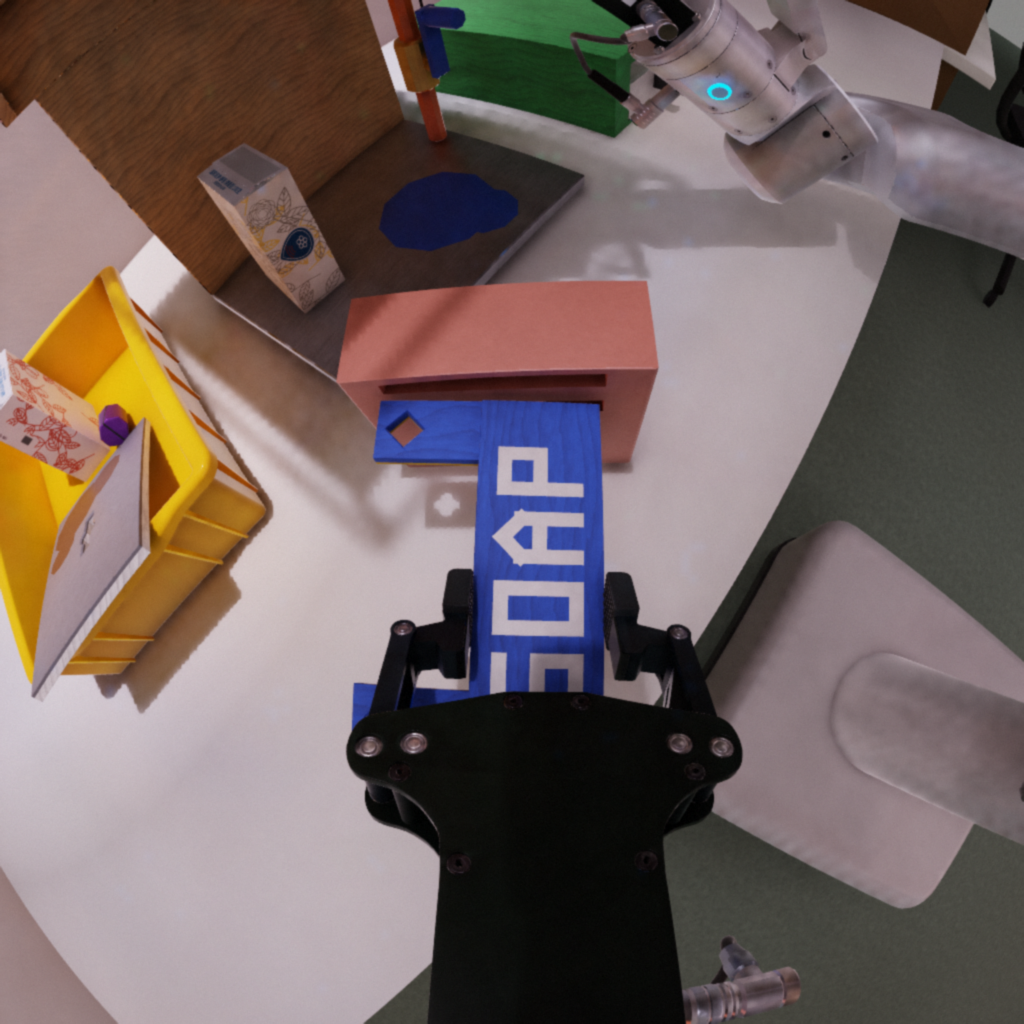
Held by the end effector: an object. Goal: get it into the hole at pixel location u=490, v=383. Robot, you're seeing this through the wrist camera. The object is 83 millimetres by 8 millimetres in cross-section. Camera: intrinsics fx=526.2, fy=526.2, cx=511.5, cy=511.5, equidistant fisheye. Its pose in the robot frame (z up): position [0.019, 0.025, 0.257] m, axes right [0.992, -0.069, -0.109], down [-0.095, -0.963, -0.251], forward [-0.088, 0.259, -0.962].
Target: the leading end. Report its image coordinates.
(489, 404)
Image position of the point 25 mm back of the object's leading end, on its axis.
(485, 466)
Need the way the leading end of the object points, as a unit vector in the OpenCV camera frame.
[0.03, -0.96, 0.28]
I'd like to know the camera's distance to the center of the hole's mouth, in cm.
19.4 cm
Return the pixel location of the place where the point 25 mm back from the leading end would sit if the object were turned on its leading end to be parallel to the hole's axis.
(487, 466)
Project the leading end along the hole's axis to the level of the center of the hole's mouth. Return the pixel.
(489, 395)
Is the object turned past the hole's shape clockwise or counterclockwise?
clockwise
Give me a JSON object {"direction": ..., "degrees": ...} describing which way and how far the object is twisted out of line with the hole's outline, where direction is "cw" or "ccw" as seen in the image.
{"direction": "cw", "degrees": 6}
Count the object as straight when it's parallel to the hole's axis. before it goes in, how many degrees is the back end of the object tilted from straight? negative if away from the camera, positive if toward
+2°
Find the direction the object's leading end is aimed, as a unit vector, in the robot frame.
[0.09, 1.00, -0.03]
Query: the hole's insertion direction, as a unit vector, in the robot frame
[0.08, 1.00, 0.00]
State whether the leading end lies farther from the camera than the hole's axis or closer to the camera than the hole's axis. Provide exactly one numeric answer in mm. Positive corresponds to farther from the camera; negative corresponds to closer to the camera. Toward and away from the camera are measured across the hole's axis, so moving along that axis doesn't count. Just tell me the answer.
+10.0
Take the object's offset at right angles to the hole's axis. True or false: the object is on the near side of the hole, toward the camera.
False
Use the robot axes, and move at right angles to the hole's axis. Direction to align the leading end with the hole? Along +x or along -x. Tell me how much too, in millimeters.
1.9 mm +x
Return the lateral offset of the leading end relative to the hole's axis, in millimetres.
10.0
